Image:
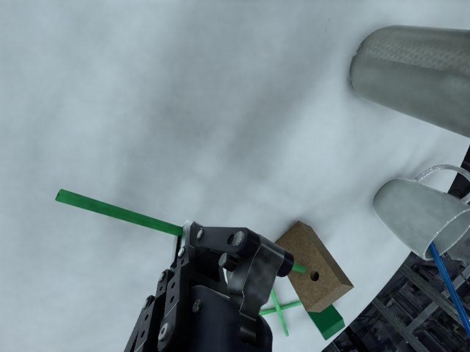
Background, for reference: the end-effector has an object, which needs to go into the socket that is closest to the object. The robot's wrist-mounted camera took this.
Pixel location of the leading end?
(303, 269)
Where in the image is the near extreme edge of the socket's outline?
(319, 277)
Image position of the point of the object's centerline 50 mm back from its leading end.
(277, 261)
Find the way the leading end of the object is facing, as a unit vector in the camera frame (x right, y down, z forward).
[0.70, 0.38, 0.60]
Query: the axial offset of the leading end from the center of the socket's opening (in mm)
9.9 mm
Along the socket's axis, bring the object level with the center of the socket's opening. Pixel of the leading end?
(307, 270)
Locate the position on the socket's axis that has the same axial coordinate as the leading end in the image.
(310, 274)
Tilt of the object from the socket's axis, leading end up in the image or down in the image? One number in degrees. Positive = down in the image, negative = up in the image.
1
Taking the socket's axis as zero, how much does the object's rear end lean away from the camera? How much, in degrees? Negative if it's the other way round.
1
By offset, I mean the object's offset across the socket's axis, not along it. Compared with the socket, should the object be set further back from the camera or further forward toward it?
Further forward
